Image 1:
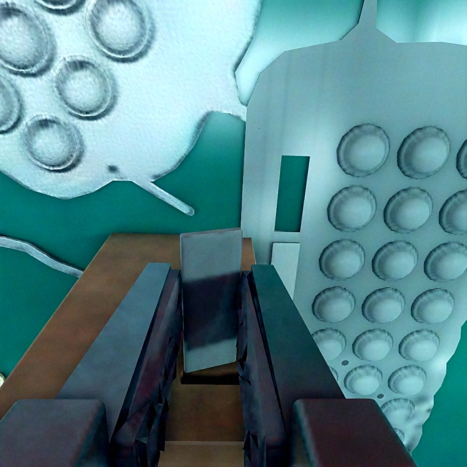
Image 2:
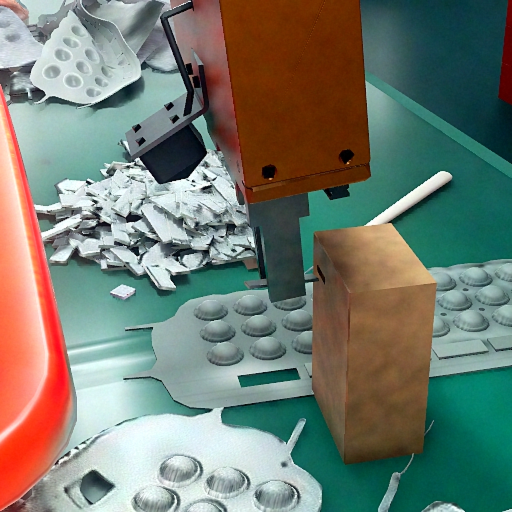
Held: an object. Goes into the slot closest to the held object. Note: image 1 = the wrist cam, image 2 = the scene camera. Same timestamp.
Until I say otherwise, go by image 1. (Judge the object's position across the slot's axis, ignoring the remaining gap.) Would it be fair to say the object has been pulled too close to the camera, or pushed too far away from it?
pushed

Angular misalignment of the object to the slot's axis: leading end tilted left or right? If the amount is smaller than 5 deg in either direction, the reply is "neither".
neither

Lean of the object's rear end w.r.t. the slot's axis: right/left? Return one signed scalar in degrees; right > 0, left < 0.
-1

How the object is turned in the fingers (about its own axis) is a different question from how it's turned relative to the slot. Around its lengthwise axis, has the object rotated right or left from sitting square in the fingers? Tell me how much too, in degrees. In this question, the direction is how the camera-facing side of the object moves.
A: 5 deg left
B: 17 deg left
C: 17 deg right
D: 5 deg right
C

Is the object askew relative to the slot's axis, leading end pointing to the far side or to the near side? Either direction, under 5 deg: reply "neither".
neither

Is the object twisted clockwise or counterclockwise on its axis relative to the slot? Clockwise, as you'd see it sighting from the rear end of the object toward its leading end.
counterclockwise

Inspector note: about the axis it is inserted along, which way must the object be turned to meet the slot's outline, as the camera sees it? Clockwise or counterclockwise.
clockwise

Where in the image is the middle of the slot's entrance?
(211, 377)

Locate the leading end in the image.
(210, 365)

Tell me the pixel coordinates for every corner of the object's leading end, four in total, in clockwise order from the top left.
(183, 368), (233, 356), (236, 362), (185, 374)

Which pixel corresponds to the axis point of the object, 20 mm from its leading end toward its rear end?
(211, 287)

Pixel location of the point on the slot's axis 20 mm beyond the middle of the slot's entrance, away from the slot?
(213, 301)

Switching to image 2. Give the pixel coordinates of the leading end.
(315, 277)

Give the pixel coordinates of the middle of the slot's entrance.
(321, 274)

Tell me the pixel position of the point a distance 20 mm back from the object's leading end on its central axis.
(272, 282)

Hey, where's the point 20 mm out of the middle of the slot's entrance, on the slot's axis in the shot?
(278, 279)

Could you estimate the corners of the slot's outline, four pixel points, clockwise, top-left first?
(317, 263), (325, 277), (325, 285), (317, 271)

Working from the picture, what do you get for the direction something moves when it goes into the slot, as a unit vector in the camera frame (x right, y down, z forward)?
[0.98, -0.11, 0.17]

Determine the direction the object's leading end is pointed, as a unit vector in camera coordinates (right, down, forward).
[0.98, -0.11, 0.18]

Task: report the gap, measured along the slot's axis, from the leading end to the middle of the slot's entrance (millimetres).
2.6

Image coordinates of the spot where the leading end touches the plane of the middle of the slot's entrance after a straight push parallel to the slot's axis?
(321, 276)

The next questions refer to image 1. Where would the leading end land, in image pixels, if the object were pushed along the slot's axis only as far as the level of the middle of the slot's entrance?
(210, 374)

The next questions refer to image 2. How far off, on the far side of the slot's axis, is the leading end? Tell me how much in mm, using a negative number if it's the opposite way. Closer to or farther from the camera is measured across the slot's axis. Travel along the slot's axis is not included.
0.2
